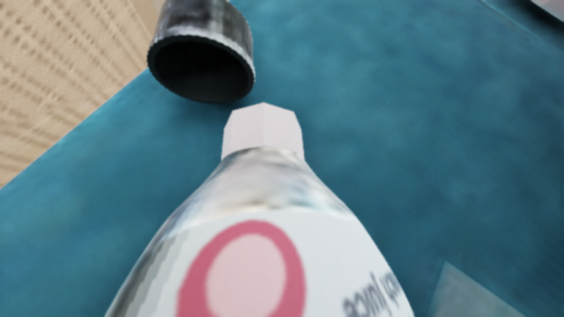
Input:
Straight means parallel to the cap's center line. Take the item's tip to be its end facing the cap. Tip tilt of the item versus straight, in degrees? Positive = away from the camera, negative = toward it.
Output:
+9°
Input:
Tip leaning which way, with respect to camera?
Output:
Away from the camera.
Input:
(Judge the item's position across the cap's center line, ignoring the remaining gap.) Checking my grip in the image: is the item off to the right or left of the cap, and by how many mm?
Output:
Right, 21 mm
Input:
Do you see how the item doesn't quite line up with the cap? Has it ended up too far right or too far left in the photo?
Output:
It's ended up too far right.
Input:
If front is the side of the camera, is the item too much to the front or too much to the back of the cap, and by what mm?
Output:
Too much to the back, 7 mm.
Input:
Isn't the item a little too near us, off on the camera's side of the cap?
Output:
No
